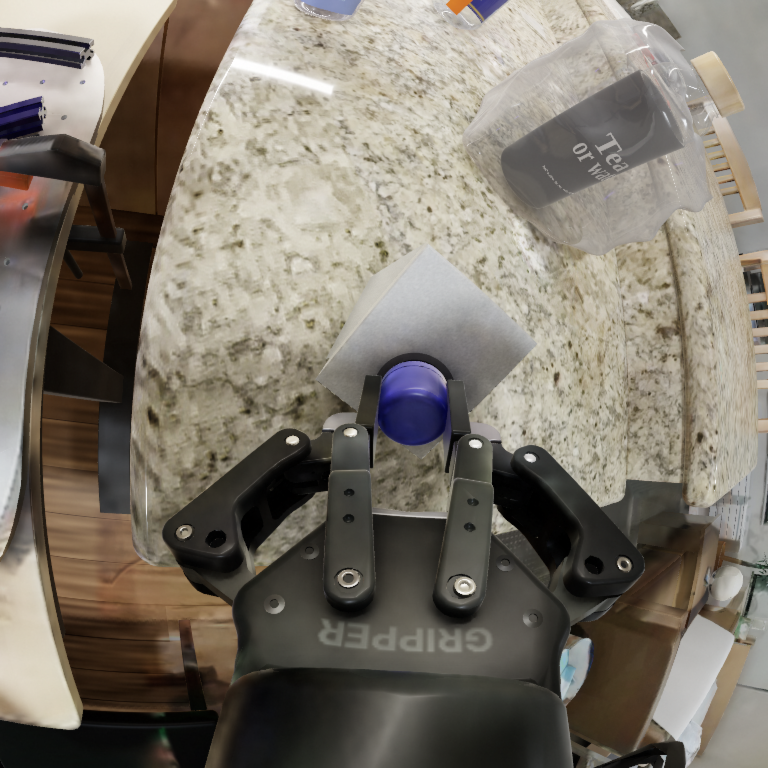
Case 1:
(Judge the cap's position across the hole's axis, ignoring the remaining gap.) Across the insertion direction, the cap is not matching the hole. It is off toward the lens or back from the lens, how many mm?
Toward the lens, 3.3 mm.

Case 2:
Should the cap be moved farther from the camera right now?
Yes

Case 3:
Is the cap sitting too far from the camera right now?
No

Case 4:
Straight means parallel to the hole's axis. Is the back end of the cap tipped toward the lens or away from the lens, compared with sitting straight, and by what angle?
Away from the lens, 9.6°

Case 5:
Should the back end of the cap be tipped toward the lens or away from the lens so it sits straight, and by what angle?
Toward the lens, 9.6°
